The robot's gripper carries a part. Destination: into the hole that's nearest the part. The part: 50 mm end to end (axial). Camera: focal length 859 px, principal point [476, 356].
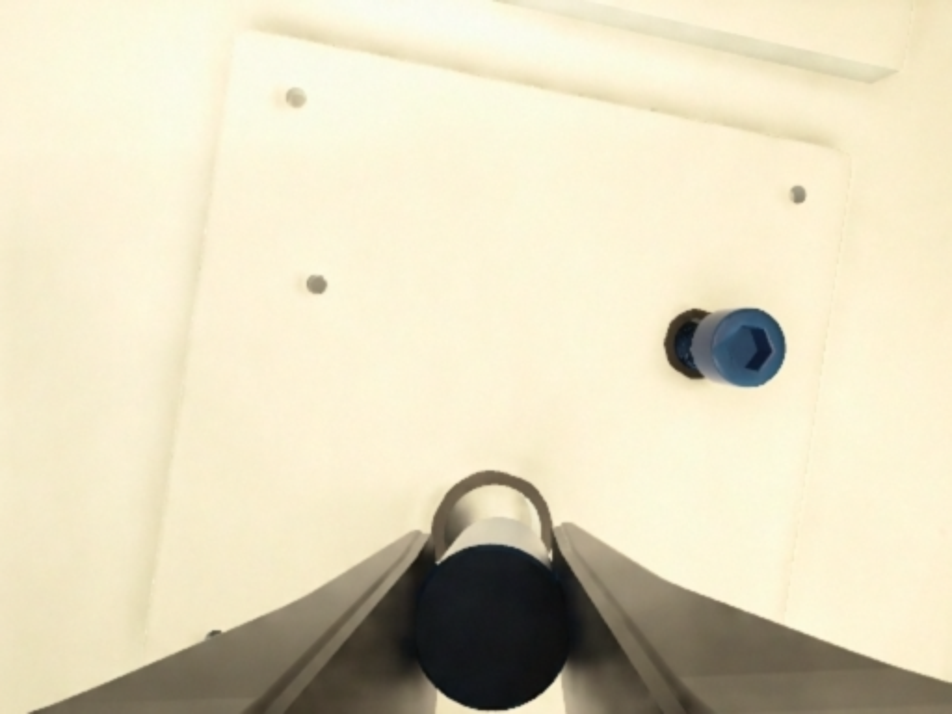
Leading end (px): [498, 568]
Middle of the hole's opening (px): [493, 534]
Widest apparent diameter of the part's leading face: 105 px
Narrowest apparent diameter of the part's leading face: 101 px
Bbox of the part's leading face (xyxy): [447, 516, 550, 621]
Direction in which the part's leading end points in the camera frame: [0.04, 0.13, 0.99]
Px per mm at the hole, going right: 5.7
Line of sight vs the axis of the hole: 17 deg
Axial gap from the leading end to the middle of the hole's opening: 14.6 mm
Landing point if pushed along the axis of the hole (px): [482, 545]
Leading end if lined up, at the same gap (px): [510, 555]

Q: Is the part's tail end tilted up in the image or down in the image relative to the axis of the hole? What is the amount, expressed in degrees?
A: Up, 9 deg

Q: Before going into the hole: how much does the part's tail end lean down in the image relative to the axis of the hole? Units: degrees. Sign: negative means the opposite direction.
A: -9

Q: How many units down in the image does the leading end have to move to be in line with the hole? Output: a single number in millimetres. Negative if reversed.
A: -1.9

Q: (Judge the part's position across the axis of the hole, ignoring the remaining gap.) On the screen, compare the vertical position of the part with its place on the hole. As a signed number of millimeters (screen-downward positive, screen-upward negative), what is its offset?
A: +1.9 mm
